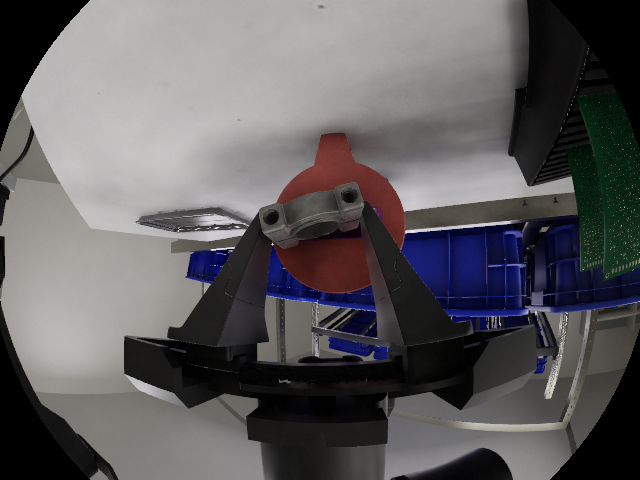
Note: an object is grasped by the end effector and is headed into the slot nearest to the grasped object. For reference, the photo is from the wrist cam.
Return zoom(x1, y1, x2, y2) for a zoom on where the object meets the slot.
zoom(220, 120, 420, 320)
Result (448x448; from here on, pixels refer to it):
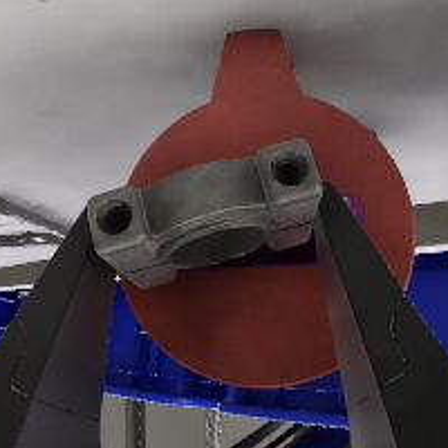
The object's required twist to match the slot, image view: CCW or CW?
CW
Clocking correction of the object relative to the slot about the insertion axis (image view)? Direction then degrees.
CW 14.9 deg
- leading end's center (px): (217, 244)
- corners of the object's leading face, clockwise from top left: (129, 245), (294, 199), (308, 243), (140, 291)
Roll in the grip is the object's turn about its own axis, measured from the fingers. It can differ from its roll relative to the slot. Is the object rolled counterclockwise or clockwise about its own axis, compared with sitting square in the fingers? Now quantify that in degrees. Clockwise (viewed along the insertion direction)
counterclockwise, 12.8 deg
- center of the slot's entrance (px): (260, 231)
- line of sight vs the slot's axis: 12.5 deg
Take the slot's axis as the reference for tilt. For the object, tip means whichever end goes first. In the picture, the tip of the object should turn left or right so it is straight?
right
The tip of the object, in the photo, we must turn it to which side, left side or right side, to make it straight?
right
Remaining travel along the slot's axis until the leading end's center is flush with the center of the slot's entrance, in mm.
Unclear from nearly end-on: roughly 0 to 13 mm. A look from the side would settle it.
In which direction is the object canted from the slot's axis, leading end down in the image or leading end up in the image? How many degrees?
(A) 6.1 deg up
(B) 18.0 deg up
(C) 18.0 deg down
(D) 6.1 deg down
D
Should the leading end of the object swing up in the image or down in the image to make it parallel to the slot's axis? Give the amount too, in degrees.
up, 6.1 deg
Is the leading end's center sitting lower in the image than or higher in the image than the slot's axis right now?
lower
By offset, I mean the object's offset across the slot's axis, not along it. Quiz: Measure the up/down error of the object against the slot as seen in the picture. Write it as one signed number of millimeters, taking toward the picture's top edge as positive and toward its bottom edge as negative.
-3.7 mm
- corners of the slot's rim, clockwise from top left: (168, 204), (354, 193), (358, 261), (168, 268)
